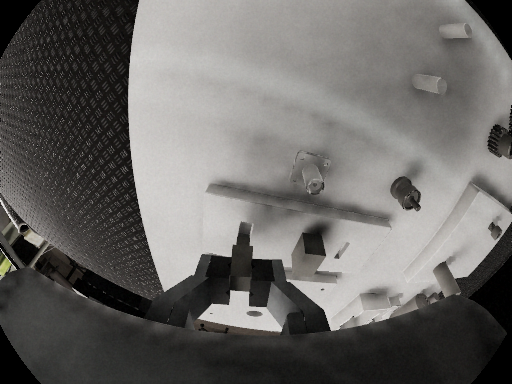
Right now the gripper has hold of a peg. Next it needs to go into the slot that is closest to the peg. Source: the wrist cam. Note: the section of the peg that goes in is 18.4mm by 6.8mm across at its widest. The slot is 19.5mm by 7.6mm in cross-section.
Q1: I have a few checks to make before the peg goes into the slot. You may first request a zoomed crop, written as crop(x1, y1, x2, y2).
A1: crop(190, 180, 300, 290)
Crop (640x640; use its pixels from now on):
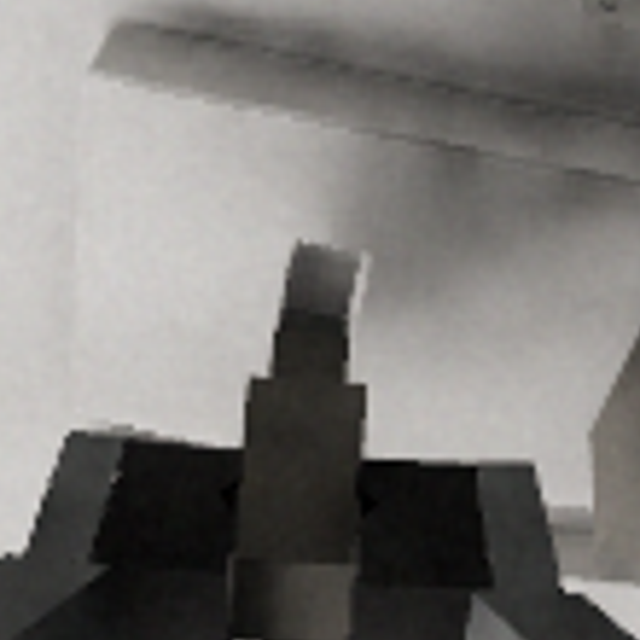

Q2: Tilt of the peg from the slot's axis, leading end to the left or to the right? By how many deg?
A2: left, 3°

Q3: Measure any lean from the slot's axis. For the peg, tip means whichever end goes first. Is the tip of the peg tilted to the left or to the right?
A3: The tip is tilted to the left.

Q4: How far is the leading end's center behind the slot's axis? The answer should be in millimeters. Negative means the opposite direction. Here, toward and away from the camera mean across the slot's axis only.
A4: +2

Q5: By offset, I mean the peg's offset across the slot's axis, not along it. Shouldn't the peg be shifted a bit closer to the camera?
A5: Yes

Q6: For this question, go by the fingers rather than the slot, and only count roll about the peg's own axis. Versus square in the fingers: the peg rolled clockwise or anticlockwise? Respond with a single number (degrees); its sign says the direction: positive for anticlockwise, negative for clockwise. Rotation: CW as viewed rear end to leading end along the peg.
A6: 0

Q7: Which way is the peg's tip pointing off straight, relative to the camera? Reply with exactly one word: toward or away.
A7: away

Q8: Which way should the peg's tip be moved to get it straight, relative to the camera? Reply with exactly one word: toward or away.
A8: toward

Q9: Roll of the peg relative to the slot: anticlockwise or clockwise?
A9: anticlockwise

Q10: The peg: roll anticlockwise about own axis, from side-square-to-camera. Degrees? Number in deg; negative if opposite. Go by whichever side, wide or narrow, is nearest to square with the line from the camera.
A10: +1

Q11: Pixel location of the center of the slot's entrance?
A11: (317, 317)

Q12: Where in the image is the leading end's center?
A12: (306, 414)

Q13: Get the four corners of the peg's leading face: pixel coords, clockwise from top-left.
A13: (274, 330), (349, 335), (335, 490), (267, 484)

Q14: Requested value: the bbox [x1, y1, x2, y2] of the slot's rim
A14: [268, 240, 371, 386]

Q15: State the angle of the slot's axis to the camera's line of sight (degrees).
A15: 46°

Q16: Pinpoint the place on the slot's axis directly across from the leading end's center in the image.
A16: (302, 402)

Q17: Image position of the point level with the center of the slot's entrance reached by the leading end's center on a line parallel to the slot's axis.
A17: (320, 329)
